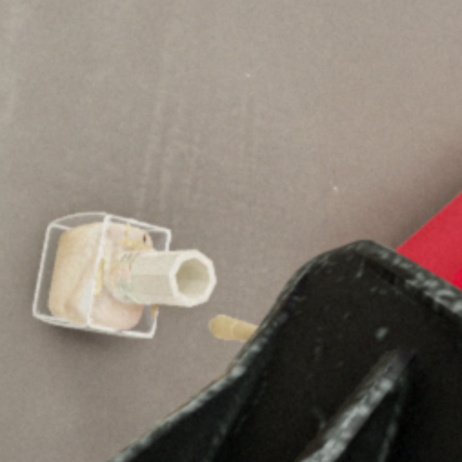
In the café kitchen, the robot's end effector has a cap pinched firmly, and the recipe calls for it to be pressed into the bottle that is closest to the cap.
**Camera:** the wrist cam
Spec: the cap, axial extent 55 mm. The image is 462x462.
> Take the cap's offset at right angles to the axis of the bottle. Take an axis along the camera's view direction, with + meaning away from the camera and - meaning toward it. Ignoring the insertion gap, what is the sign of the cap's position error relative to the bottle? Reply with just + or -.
+

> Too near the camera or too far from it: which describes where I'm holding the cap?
Too far from it.

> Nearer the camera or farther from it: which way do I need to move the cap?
Nearer the camera.

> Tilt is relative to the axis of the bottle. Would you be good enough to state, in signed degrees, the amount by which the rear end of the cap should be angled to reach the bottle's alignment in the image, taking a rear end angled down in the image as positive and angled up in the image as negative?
-3°

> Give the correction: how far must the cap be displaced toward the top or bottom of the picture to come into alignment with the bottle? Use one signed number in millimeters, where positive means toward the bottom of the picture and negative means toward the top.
-8.8 mm

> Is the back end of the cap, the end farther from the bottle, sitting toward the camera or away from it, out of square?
Toward the camera

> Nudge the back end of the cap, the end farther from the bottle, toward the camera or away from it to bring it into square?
Away from it

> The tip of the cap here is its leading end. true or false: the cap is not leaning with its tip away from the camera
false
